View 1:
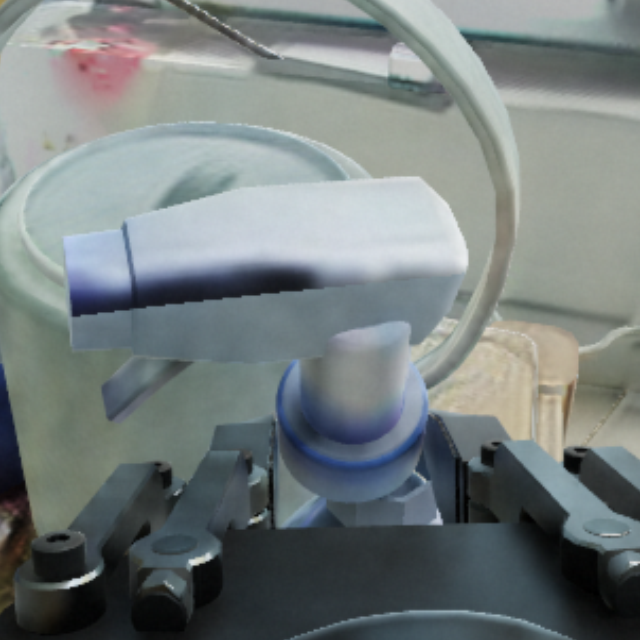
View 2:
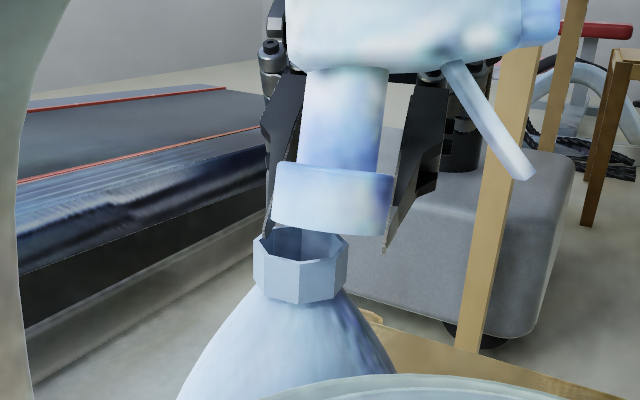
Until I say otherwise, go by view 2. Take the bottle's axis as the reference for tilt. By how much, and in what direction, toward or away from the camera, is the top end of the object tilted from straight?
17° away from the camera
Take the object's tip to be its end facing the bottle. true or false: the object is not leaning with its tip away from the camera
true
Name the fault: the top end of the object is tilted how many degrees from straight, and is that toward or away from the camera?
17 degrees away from the camera
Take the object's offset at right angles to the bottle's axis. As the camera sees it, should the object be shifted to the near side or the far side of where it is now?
the far side
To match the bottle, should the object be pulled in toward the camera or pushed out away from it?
Pushed out
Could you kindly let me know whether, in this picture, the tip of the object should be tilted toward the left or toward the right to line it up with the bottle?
The tip should be tilted toward the right.
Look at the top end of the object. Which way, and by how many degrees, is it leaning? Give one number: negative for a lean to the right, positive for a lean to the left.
-5°
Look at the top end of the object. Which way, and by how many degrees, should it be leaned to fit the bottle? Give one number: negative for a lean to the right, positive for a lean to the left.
+5°
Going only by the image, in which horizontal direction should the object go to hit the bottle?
Leftward
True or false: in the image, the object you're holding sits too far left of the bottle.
False
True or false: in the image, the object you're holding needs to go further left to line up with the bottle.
True
